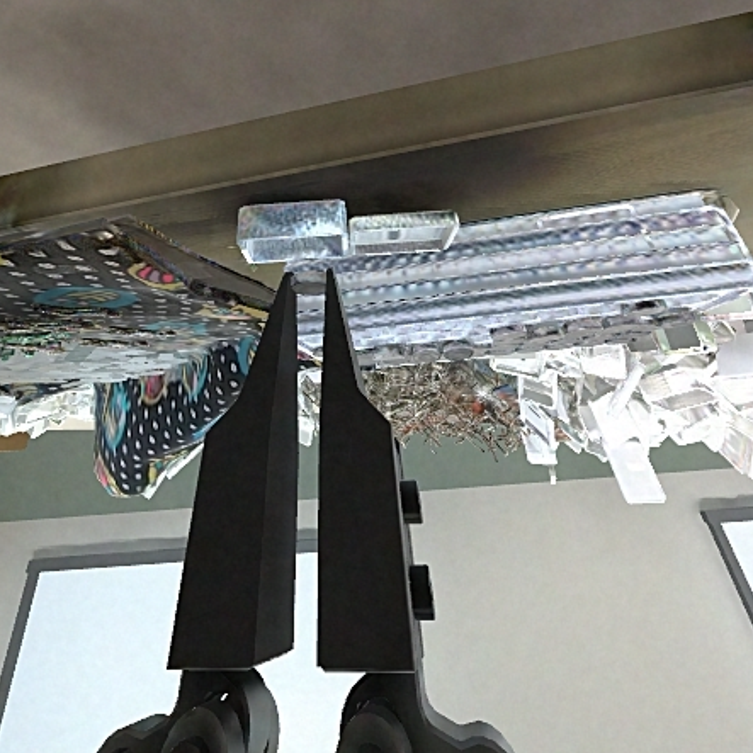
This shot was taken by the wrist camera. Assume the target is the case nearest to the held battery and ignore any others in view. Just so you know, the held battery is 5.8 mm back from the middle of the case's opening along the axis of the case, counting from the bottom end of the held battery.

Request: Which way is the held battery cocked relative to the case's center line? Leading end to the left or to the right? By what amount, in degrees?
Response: Right, 1 deg
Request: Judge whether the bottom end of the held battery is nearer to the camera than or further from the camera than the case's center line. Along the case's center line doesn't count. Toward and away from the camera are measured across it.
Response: Further
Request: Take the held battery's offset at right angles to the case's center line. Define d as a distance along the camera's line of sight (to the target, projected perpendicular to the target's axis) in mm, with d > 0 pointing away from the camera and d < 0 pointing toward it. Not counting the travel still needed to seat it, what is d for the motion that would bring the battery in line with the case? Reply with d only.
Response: -4.0
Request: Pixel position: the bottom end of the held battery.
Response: (312, 276)
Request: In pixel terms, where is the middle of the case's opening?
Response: (295, 249)
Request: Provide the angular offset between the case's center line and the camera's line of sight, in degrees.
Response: 70 deg
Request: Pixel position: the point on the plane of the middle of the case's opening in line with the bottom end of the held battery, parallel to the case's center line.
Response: (311, 253)
